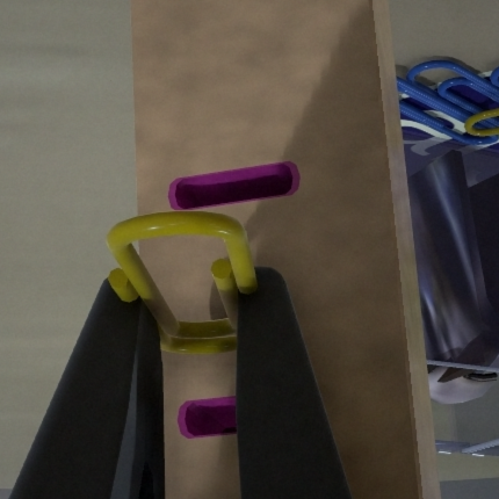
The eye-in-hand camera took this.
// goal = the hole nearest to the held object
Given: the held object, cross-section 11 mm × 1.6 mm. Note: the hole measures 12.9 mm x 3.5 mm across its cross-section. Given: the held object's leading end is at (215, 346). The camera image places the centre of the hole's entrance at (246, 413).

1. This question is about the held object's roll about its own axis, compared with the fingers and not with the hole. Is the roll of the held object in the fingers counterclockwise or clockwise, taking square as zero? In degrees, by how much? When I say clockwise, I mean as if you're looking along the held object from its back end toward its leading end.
2° counterclockwise
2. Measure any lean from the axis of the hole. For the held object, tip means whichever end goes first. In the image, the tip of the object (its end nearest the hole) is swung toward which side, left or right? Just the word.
left
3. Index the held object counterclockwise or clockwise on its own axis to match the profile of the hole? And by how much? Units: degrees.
0°
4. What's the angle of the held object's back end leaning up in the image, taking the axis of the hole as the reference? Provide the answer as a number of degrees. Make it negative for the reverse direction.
-6
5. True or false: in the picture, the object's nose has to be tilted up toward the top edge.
False
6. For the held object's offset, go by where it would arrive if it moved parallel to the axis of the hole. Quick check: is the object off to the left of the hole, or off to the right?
It's off to the left.
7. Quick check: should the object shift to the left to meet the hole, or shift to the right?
It should shift to the right.
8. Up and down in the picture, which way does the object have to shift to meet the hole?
Down
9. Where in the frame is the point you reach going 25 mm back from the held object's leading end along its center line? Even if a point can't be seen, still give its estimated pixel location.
(192, 299)
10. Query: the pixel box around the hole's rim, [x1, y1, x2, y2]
[184, 391, 310, 435]
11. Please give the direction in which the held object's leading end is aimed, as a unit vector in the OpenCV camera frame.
[0.13, 0.22, 0.97]
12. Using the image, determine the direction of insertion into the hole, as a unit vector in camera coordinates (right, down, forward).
[0.30, 0.30, 0.90]
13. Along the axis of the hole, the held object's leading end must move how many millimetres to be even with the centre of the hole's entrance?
1.9 mm
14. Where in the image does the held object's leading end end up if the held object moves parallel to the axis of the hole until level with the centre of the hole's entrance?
(220, 351)
